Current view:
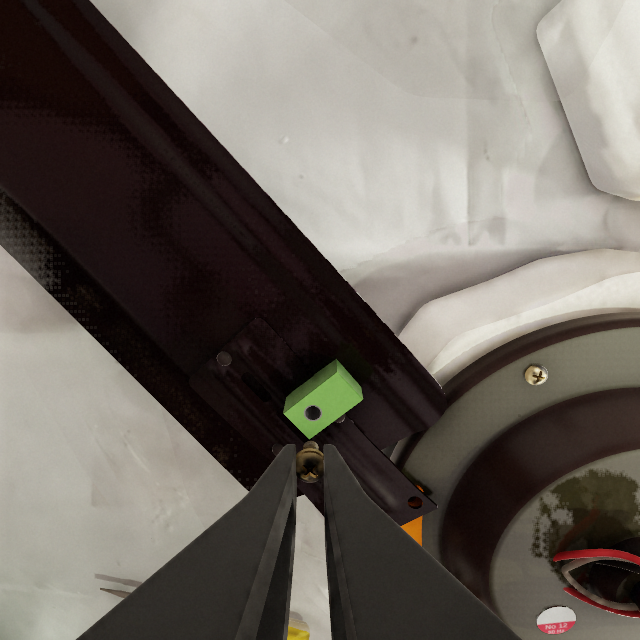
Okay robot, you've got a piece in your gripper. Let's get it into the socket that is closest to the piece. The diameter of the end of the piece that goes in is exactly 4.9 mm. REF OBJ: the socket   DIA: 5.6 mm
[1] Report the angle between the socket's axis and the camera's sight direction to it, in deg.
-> 31
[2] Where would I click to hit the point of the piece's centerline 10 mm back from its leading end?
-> (310, 465)
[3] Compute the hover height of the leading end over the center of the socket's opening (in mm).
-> 17.5
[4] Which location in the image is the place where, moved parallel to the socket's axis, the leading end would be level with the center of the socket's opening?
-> (312, 417)
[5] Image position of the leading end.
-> (310, 446)
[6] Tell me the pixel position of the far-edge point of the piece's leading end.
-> (310, 453)
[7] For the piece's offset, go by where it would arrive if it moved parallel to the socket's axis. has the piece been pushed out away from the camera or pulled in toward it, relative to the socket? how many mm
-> pushed out away from the camera, 1.7 mm
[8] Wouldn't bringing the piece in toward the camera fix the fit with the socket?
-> Yes
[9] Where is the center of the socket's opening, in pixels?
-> (312, 413)
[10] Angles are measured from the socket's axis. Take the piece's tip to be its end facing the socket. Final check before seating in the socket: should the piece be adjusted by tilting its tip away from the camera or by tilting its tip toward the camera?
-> It should be adjusted by tilting its tip 4° toward the camera.
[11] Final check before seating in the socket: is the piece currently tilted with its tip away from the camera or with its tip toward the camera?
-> It is tilted with its tip 4° away from the camera.
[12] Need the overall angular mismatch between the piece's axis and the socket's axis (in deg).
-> 5
